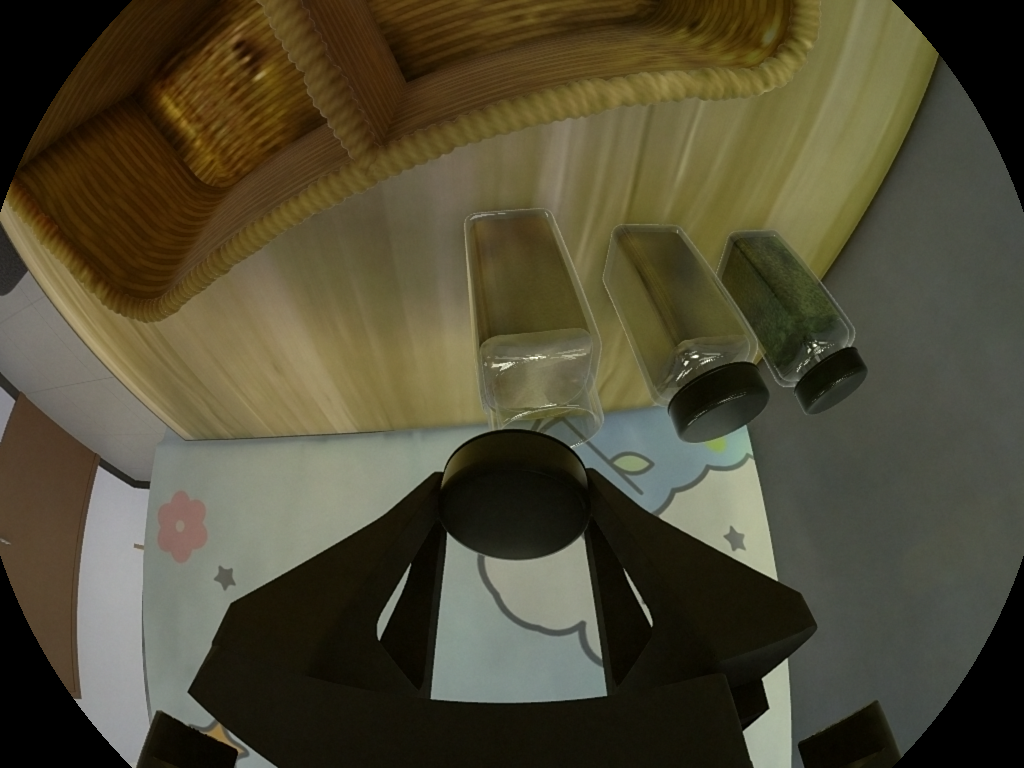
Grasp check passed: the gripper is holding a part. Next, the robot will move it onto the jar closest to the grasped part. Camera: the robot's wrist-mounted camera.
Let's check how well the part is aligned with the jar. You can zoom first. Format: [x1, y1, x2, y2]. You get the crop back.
[340, 300, 650, 610]
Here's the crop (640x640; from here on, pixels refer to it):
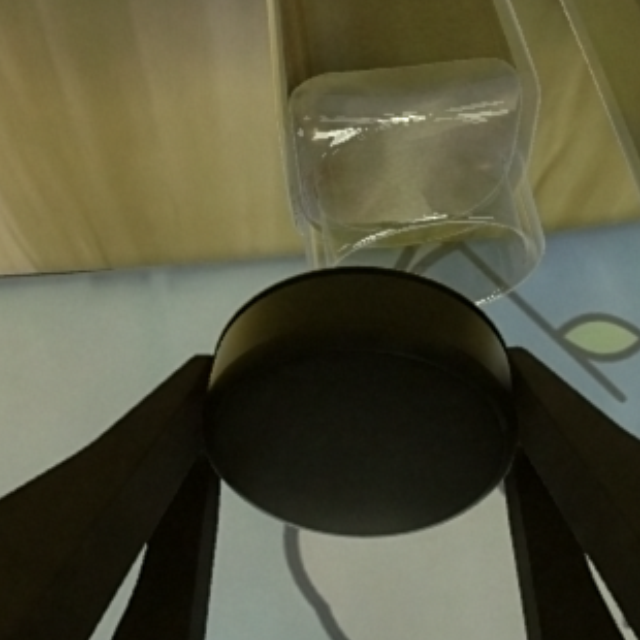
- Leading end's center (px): [362, 385]
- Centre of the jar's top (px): [431, 277]
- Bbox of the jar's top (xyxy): [310, 215, 546, 325]
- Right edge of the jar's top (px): [547, 255]
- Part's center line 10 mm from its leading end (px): [359, 436]
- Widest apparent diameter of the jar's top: 240 px
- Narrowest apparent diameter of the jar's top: 101 px
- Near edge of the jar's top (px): [427, 219]
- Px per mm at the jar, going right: 6.4
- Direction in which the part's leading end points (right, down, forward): [0.04, -0.48, 0.87]
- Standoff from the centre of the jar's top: 16.1 mm
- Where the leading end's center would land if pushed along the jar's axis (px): [347, 286]
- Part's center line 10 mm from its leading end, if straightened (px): [371, 451]
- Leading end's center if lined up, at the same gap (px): [450, 374]
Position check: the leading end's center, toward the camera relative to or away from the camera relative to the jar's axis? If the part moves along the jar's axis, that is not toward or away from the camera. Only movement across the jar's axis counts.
Toward
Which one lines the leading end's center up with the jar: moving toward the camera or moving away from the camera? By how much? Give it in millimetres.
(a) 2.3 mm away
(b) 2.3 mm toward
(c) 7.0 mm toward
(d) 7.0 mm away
a
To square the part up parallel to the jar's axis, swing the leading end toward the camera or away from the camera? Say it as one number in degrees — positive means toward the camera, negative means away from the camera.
29
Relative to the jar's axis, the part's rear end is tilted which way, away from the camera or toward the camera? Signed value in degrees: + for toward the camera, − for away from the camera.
29
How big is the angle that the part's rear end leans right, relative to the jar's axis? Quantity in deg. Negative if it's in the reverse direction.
-6
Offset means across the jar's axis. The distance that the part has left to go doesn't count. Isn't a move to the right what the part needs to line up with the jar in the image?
Yes
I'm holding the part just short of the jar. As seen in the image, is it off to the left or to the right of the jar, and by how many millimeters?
To the left, 13.0 mm
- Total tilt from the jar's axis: 29°
